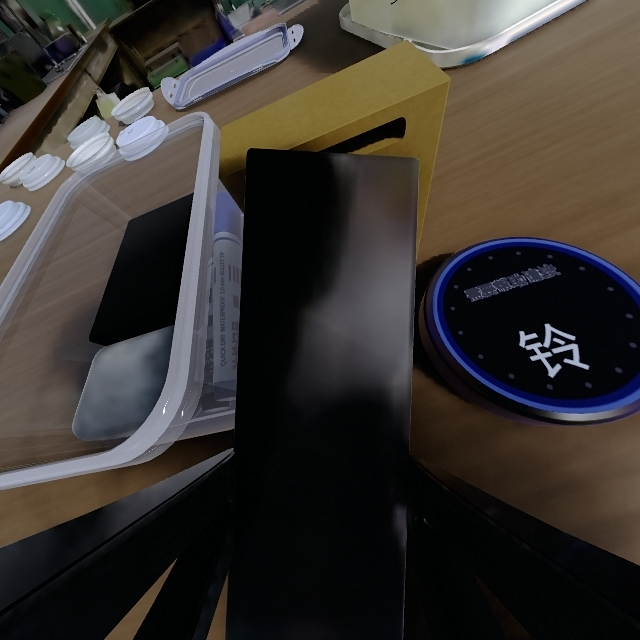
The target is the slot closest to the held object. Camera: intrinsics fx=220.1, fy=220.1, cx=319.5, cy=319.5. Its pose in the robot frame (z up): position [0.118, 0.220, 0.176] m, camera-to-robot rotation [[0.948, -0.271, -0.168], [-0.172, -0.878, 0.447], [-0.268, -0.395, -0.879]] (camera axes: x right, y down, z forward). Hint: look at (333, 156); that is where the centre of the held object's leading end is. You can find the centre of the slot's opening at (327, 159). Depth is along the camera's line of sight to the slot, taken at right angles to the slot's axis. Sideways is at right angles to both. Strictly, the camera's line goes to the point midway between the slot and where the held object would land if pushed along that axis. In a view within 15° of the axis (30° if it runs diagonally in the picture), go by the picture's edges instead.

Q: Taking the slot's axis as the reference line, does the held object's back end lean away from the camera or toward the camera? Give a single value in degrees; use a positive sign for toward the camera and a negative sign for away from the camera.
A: -21
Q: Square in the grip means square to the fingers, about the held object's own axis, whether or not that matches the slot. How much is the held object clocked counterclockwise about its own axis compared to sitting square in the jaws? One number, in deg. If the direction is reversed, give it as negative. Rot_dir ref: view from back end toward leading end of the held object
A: -1
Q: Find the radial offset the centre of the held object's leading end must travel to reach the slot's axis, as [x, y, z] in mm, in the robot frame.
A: [-1.2, 0.0, -4.7]
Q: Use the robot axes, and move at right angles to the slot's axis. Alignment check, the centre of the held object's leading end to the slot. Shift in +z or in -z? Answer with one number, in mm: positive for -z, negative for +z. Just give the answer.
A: 4.7
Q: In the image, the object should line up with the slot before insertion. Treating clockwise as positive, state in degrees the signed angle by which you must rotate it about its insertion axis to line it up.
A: -15°
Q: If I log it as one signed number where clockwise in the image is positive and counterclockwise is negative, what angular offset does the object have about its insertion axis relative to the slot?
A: 15°
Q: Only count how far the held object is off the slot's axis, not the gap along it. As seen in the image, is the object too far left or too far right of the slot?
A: Too far right
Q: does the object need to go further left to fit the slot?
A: yes
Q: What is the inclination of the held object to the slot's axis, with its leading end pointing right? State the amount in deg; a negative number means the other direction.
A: 21
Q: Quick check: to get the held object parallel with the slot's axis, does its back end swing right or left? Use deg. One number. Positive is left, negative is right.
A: -21
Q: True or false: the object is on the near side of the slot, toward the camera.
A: True
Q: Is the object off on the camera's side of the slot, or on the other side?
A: the camera's side
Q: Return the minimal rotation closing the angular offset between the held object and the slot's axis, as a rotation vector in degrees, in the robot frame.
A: [-22, 0, 18]
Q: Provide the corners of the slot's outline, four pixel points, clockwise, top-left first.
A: (253, 178), (406, 114), (404, 138), (262, 195)
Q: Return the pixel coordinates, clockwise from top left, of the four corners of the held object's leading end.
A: (245, 144), (421, 154), (413, 167), (250, 158)
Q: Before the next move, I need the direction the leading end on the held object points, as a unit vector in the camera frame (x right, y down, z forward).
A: [0.04, -1.00, 0.01]
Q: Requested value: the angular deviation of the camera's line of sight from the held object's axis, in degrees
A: 53
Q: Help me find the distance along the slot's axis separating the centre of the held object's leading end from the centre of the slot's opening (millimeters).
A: 8.4
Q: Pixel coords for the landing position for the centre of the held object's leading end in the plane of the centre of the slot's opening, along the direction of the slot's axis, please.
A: (327, 140)
